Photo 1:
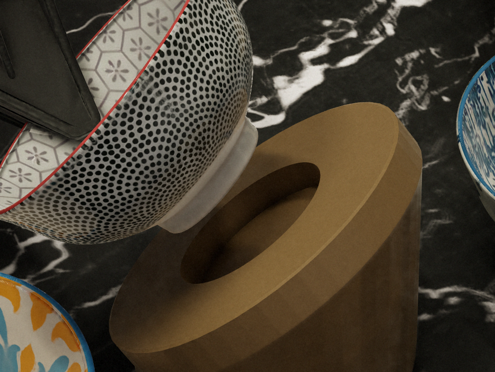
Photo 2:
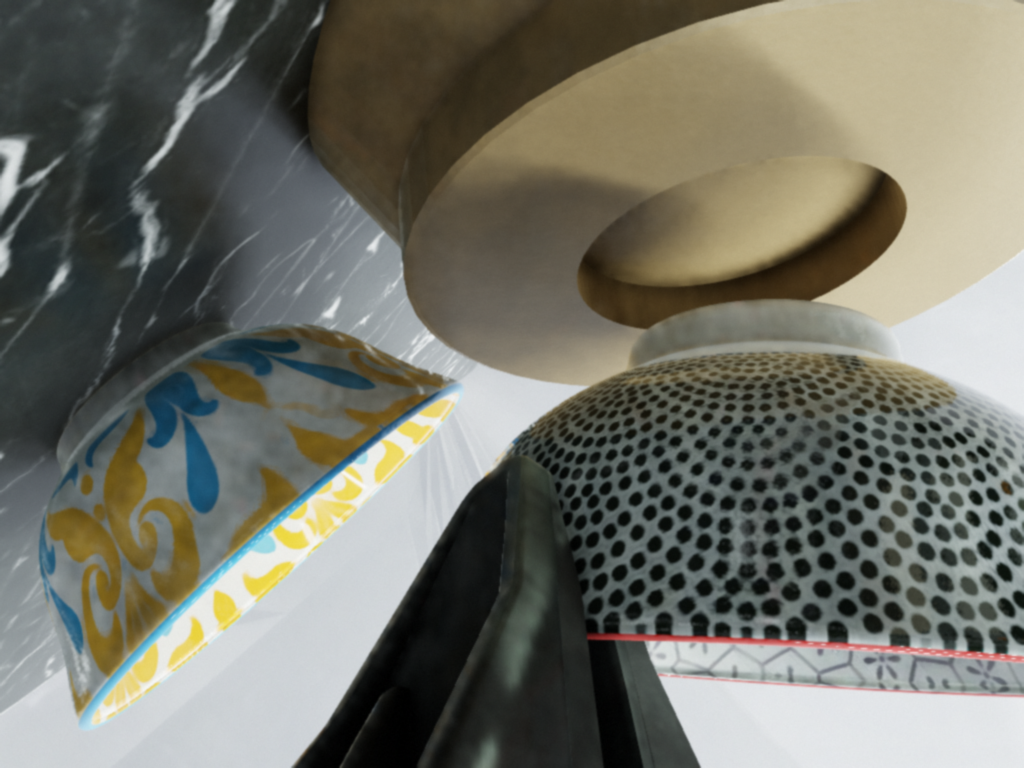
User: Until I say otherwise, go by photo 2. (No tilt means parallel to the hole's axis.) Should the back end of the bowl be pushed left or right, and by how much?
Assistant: Right, 11°

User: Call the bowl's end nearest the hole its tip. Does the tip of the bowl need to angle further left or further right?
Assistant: Further left
